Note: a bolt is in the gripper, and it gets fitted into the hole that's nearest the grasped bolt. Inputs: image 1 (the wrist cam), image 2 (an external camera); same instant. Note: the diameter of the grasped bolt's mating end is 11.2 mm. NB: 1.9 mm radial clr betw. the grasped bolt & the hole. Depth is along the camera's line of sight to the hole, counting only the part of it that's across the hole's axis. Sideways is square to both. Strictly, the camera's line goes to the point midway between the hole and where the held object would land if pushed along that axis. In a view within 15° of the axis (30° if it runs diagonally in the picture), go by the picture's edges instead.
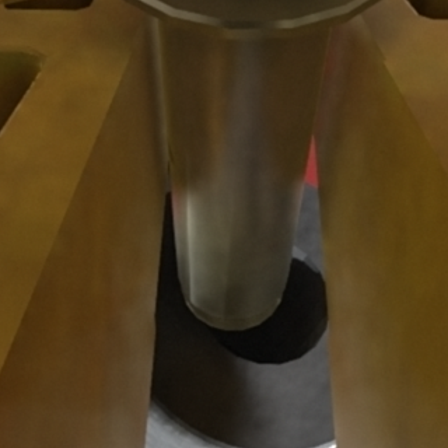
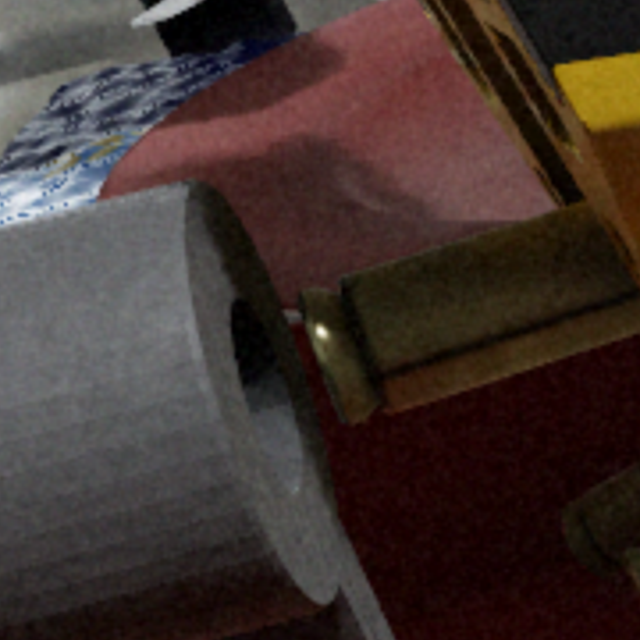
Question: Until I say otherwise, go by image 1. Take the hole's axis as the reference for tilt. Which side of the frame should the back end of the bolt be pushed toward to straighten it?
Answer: Right
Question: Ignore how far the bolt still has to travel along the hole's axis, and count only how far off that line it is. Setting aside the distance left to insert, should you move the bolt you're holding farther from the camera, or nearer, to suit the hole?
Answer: Farther
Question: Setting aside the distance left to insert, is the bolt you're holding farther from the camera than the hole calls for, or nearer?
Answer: Nearer
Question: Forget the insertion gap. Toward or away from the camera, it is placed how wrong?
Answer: Too much toward the camera
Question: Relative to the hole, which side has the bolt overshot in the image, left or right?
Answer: Left
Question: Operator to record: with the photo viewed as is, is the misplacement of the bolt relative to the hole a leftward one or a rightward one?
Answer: Leftward
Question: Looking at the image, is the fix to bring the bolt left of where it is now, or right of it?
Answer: The fix is to bring it right.
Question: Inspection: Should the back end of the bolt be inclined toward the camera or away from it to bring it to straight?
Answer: The back end should be inclined 6° away from the camera.
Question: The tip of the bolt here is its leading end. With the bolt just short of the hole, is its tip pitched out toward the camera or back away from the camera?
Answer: Back away from the camera
